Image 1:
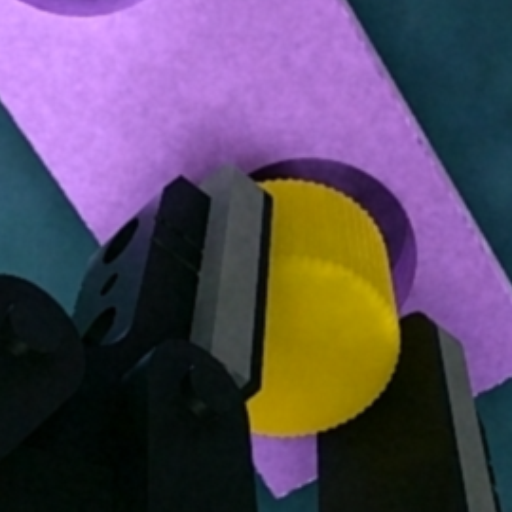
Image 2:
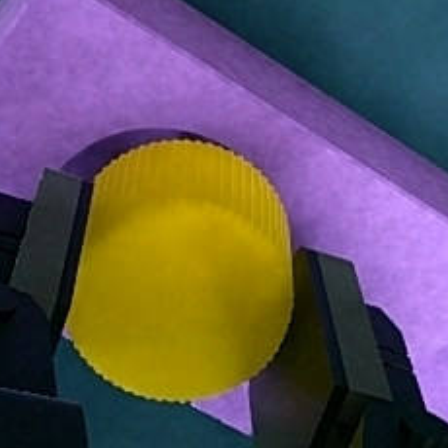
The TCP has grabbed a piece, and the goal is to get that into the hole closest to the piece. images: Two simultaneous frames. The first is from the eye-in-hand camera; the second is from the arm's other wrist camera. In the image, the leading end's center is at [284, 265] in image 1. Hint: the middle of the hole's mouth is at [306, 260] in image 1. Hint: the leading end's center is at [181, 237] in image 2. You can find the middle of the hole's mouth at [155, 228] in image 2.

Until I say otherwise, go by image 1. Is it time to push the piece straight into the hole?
No. Swing the piece's back end 8.7 degrees toward the camera, pivoting on its leading end. Shift the piece 3.4 mm right and 1.2 mm away from the camera. Then guide it straight in.
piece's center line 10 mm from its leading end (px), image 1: [285, 311]
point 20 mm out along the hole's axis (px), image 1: [314, 334]
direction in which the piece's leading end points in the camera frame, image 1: [-0.04, -0.40, 0.91]
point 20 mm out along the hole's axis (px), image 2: [157, 319]
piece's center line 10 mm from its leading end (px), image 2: [178, 273]
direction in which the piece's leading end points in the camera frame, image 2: [0.02, -0.34, 0.94]
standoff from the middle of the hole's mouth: 3.1 mm
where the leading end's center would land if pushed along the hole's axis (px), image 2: [180, 224]
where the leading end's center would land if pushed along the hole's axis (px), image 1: [283, 255]
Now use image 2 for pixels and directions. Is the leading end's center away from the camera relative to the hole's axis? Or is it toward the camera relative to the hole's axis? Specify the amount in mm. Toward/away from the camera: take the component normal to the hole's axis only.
0.5 mm toward
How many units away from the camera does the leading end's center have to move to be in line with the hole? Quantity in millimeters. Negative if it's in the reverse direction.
0.5
